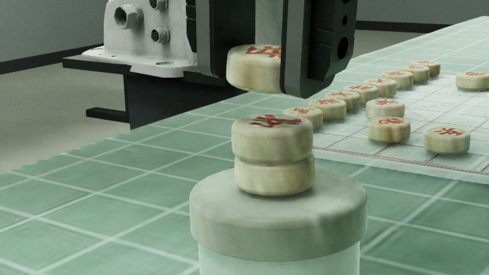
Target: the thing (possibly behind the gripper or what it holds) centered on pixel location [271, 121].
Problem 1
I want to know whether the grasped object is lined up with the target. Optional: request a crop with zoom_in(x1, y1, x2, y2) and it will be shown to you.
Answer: zoom_in(180, 0, 360, 180)
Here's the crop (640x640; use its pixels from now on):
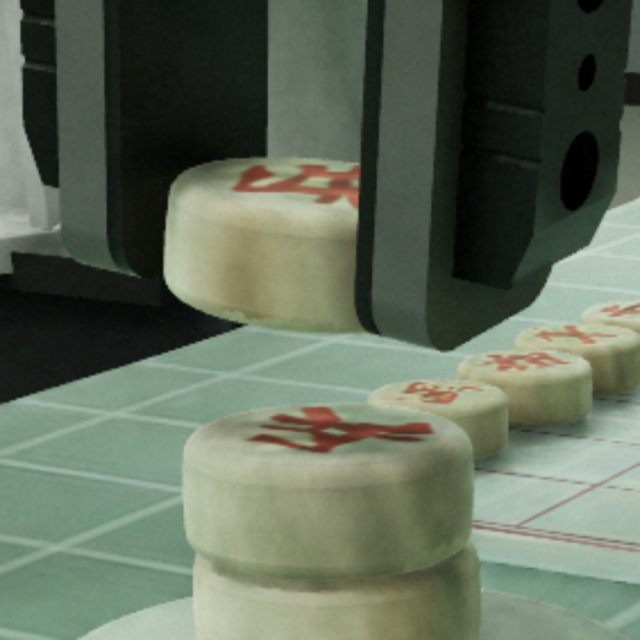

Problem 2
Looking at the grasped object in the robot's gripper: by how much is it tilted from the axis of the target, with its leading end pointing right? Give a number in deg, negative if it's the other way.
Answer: -6

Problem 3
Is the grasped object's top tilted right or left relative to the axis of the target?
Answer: Right

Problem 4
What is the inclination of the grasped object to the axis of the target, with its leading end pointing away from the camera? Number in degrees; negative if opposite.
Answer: +4

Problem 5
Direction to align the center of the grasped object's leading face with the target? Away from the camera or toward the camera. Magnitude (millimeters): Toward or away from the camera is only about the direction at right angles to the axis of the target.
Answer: 2.7 mm toward
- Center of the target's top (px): x=327, y=432
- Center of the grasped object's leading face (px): x=307, y=298
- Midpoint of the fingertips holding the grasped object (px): x=308, y=202
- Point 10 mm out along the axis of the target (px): x=324, y=319
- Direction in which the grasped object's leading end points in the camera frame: [-0.07, 0.94, 0.32]
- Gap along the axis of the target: 11.3 mm
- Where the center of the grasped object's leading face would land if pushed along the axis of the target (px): x=310, y=425
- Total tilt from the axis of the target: 7°
